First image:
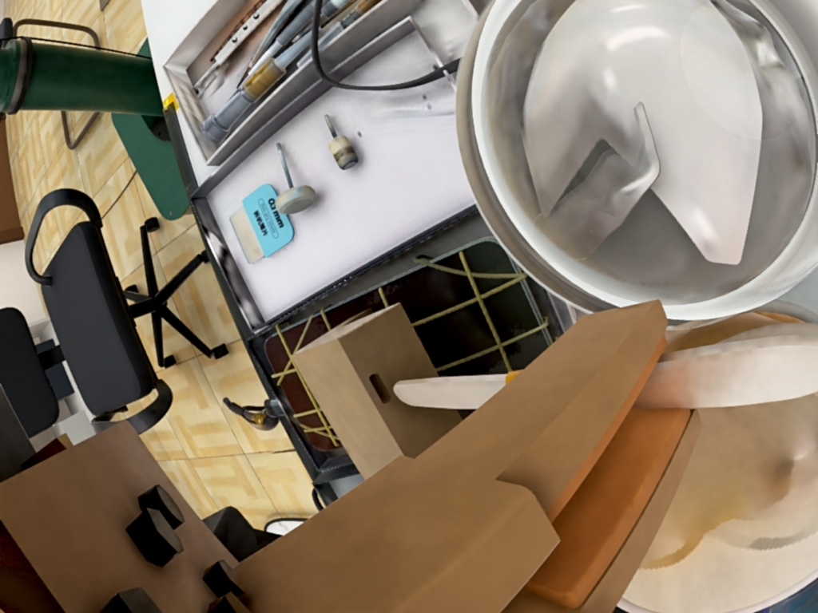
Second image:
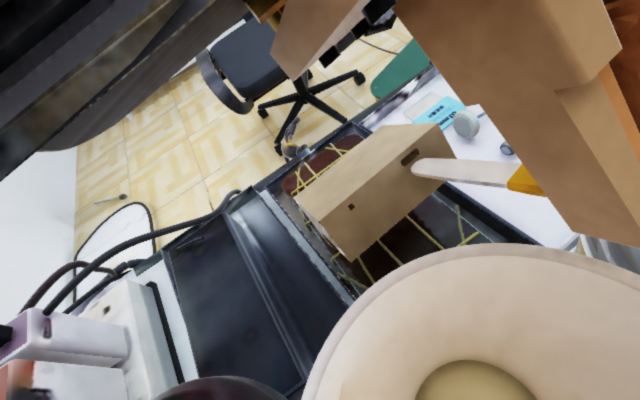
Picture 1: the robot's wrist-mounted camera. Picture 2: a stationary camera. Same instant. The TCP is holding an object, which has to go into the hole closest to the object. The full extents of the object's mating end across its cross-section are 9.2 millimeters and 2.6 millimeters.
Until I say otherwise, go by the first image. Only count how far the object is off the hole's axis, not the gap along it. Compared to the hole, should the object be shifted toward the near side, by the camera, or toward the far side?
Toward the near side, 3.1 mm.
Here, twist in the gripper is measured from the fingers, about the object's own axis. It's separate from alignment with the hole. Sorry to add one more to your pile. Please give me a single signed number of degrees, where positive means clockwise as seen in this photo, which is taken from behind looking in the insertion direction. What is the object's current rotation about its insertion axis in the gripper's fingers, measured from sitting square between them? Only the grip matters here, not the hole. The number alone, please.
-5
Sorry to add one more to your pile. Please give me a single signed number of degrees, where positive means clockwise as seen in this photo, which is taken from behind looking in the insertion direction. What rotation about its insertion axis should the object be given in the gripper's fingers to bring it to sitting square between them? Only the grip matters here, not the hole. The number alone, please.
5
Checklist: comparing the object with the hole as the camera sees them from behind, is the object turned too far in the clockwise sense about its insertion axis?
No
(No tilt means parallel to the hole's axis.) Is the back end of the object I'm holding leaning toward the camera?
Yes.
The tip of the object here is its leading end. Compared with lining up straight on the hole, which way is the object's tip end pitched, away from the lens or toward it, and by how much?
Away from the lens, 3°
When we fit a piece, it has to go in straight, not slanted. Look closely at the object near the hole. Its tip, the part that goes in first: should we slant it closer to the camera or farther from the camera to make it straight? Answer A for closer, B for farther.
A
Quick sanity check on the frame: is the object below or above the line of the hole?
Below
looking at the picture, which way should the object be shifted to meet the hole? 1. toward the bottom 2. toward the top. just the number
2
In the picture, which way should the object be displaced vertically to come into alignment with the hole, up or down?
Up
